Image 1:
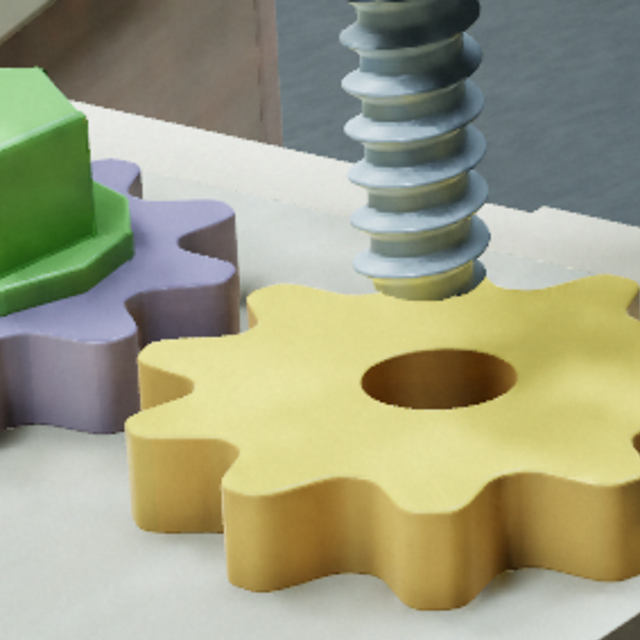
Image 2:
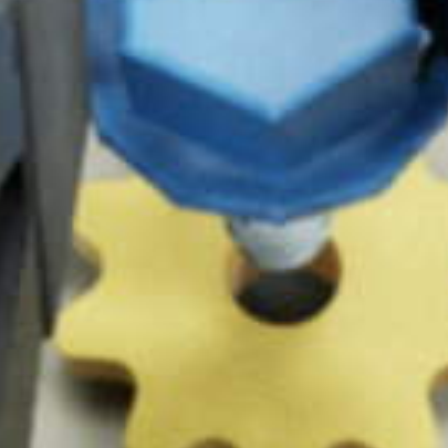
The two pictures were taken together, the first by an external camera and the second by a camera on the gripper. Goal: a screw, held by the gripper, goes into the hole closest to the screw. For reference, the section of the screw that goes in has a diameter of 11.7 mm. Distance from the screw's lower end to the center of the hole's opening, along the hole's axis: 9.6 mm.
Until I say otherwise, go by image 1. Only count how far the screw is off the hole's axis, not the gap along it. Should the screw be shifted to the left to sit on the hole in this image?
No

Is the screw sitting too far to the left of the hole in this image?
Yes

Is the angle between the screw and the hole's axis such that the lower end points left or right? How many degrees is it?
0 deg

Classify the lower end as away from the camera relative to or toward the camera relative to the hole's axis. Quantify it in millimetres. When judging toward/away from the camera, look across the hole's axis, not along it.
toward, 1 mm

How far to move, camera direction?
1 mm away from the camera.
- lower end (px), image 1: [422, 280]
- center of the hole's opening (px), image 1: [439, 377]
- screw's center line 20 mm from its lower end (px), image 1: [410, 55]
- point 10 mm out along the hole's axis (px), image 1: [434, 268]
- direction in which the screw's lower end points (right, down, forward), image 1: [0.03, 0.89, 0.45]
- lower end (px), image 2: [281, 226]
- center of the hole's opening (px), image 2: [283, 269]
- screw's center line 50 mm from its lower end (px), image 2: [272, 16]
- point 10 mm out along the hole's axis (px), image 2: [282, 240]
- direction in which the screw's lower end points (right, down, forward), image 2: [0.04, 0.40, 0.92]
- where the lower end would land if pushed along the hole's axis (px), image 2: [282, 255]
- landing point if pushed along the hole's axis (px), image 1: [427, 384]
